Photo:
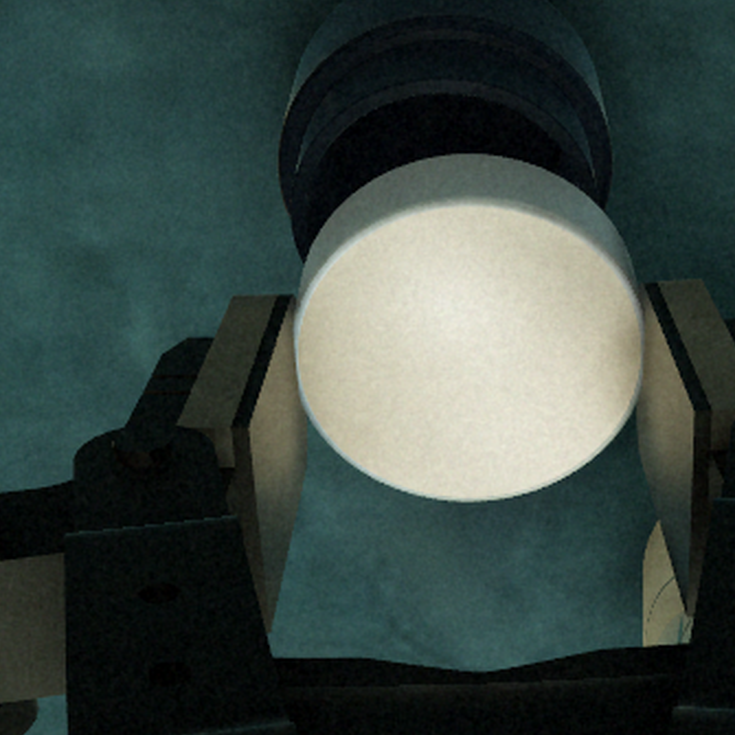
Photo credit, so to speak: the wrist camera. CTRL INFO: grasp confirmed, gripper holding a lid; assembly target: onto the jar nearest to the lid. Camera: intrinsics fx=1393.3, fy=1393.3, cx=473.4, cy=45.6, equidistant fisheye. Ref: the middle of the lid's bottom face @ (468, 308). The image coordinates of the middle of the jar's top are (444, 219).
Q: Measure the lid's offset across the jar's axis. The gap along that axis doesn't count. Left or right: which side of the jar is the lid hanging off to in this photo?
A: right

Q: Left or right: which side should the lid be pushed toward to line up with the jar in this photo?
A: left

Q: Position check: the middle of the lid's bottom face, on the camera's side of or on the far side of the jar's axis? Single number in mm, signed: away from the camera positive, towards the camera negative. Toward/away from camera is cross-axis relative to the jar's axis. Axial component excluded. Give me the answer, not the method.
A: +10.7

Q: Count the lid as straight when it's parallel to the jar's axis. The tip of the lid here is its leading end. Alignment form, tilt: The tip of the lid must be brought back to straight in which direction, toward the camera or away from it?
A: The tip must be brought back 4° toward the camera.

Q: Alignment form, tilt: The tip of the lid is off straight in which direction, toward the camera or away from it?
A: The tip is off straight by 4° away from the camera.
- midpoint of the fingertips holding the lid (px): (471, 387)
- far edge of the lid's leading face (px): (467, 446)
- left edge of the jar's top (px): (288, 217)
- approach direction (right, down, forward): [-0.01, -0.39, 0.92]
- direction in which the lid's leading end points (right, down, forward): [-0.02, -0.32, 0.95]
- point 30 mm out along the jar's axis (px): (441, 371)
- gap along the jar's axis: 2.5 mm
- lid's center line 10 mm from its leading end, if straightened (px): (468, 357)
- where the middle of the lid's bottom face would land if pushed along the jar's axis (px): (468, 296)
